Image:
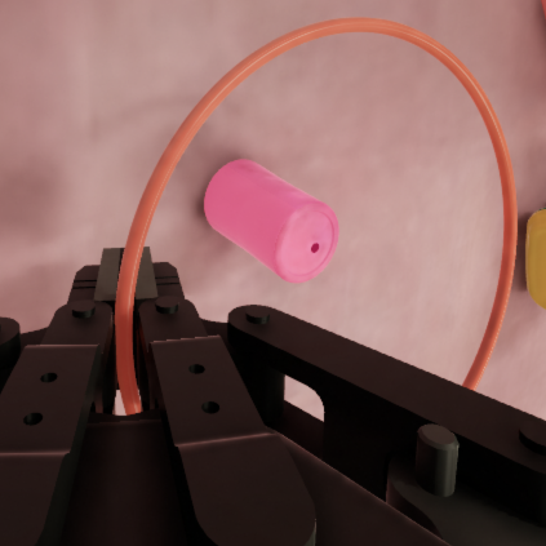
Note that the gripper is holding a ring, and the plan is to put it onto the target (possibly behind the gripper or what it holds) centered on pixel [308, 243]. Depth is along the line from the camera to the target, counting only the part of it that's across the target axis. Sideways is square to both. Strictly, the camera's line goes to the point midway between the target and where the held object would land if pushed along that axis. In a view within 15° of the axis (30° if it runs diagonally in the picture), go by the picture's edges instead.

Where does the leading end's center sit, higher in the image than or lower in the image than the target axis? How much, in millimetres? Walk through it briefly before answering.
Leading end at (353, 278), target at (308, 243)
Gap along the axis ≈ 20.1 mm
Pushed straight on, it lands at (304, 250)
Its miss has a component of 8.1 px toward the bottom of the picture
Scale that way ≈ 3.15 px/mm
Offset = 8.1 / 3.15 = 2.6 mm
=> 2.6 mm lower
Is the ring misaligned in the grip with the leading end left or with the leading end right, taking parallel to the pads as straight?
left
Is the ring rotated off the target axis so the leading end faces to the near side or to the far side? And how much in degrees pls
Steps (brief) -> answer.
If it were straight, the ring would be seen about 55° from end-on
It's seen about 50° from end-on
Its back end leans 55 - 50 = 5° to the near side, so its leading end points to the far side
=> 5° to the far side
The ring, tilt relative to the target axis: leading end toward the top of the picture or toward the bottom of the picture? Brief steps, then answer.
Leading end at (353, 278)
10 mm back along its center line: (381, 290)
If it were straight, that would be at (382, 295)
The difference has a component of 3.7 px toward the top of the picture
At about 3.75 px/mm, that's 3.7 / 3.75 = 1.0 mm
Its back end leans asin(1.0 / 10) = 6° that way, so its leading end points toward the bottom of the picture
=> down
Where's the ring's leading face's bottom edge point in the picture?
(244, 529)
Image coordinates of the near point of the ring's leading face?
(149, 169)
